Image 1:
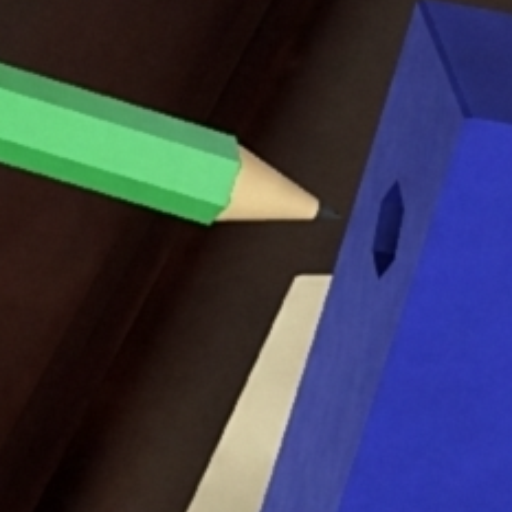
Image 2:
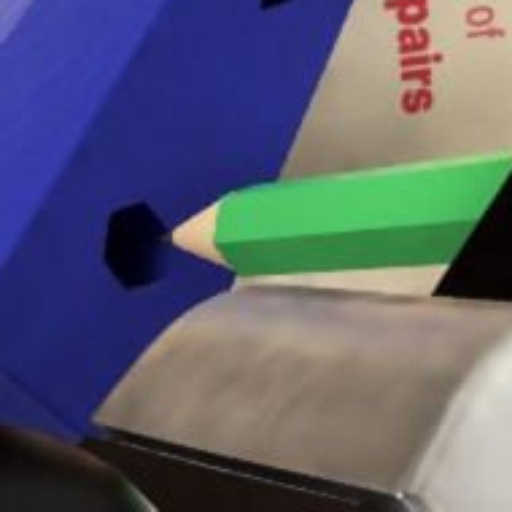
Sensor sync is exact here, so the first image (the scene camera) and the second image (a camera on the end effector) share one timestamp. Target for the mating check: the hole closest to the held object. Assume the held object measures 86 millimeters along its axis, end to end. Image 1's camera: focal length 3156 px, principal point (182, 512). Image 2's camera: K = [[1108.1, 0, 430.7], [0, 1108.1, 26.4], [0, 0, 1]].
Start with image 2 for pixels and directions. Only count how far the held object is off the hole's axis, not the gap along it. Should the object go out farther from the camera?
Yes

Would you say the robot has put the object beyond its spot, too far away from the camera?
No

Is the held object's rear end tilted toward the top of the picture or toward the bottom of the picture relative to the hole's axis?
down

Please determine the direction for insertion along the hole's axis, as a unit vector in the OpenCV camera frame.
[-0.84, 0.26, 0.48]

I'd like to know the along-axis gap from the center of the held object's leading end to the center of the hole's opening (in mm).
4.9 mm

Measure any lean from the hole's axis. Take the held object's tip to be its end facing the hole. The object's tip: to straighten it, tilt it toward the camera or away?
Toward, by 8°.

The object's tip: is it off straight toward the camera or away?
Away, by 8°.

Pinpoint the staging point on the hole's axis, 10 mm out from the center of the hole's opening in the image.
(218, 229)

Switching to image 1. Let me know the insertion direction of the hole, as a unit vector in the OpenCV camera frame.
[0.97, 0.14, 0.22]

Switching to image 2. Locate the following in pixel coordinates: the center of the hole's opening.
(138, 247)

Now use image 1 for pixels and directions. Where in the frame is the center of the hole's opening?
(387, 229)

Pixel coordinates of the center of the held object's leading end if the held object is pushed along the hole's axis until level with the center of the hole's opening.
(394, 226)

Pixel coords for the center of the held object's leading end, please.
(340, 217)

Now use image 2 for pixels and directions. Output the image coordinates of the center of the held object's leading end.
(162, 238)

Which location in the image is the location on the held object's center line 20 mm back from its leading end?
(322, 222)

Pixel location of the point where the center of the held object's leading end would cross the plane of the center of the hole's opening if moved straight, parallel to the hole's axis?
(124, 247)

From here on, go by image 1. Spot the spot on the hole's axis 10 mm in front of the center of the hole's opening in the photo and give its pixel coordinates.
(278, 211)

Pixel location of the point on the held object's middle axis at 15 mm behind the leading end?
(182, 168)
